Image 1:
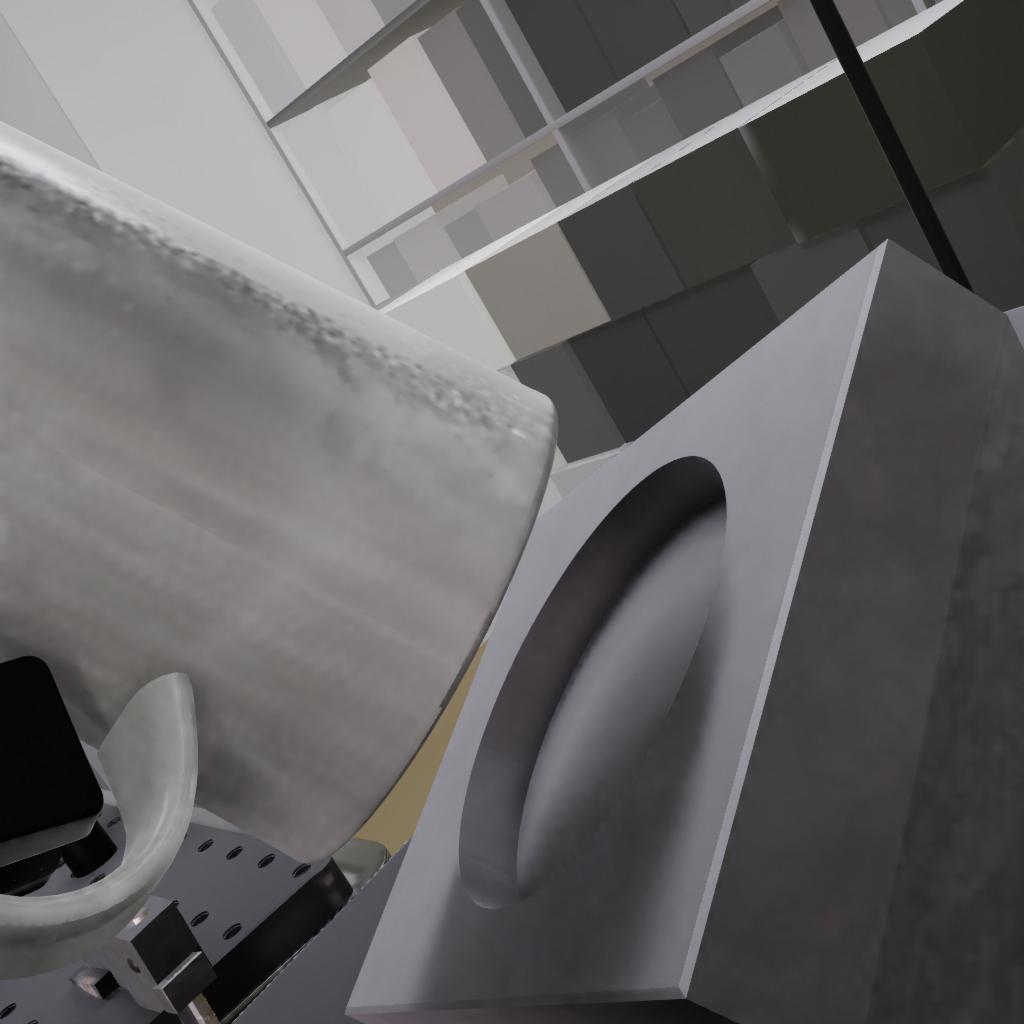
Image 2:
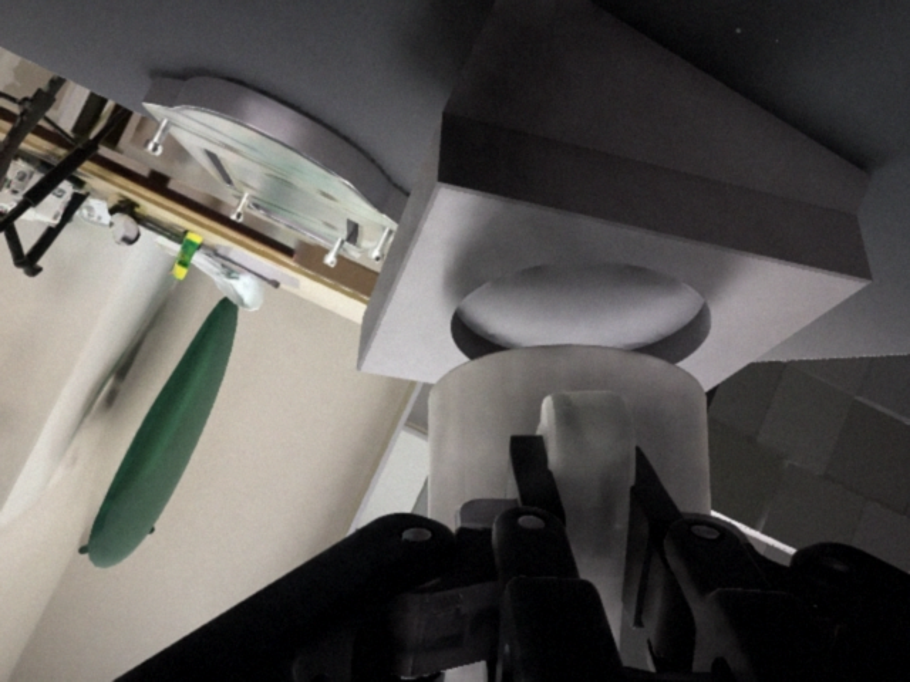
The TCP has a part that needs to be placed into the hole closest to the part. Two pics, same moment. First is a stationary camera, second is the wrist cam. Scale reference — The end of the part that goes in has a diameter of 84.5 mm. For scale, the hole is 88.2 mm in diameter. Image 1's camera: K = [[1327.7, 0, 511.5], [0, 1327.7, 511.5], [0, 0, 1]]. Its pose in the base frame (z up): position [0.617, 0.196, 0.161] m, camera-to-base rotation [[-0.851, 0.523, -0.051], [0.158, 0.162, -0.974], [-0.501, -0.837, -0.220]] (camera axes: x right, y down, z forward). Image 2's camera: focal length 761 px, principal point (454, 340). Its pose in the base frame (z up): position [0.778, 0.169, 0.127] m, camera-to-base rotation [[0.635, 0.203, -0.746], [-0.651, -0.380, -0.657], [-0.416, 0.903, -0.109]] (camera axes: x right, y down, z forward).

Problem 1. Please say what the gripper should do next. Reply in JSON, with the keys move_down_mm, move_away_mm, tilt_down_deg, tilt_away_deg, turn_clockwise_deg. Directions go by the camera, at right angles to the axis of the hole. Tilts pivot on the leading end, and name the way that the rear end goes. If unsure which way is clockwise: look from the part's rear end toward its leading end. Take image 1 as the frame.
{"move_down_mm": -5.0, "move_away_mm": 13.2, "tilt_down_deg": 1, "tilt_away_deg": 0, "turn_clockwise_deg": 0}
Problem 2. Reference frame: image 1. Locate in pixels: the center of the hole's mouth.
(582, 672)
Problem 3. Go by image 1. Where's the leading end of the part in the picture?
(425, 624)
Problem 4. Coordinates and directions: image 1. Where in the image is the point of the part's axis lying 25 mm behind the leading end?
(290, 552)
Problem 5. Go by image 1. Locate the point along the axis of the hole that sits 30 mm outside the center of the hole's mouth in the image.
(436, 596)
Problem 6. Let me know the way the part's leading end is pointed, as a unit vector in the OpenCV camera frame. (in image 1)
[0.85, 0.48, 0.21]
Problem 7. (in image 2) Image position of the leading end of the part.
(563, 403)
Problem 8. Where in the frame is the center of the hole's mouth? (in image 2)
(577, 332)
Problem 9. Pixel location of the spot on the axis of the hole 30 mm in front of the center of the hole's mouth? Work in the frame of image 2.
(580, 413)
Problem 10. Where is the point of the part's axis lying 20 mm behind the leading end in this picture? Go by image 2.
(564, 465)
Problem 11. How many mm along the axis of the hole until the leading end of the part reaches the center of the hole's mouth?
32 mm
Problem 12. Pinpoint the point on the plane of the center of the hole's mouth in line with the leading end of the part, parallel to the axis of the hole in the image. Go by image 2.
(561, 314)
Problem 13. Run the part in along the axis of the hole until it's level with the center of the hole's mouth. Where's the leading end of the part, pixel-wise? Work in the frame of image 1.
(591, 709)
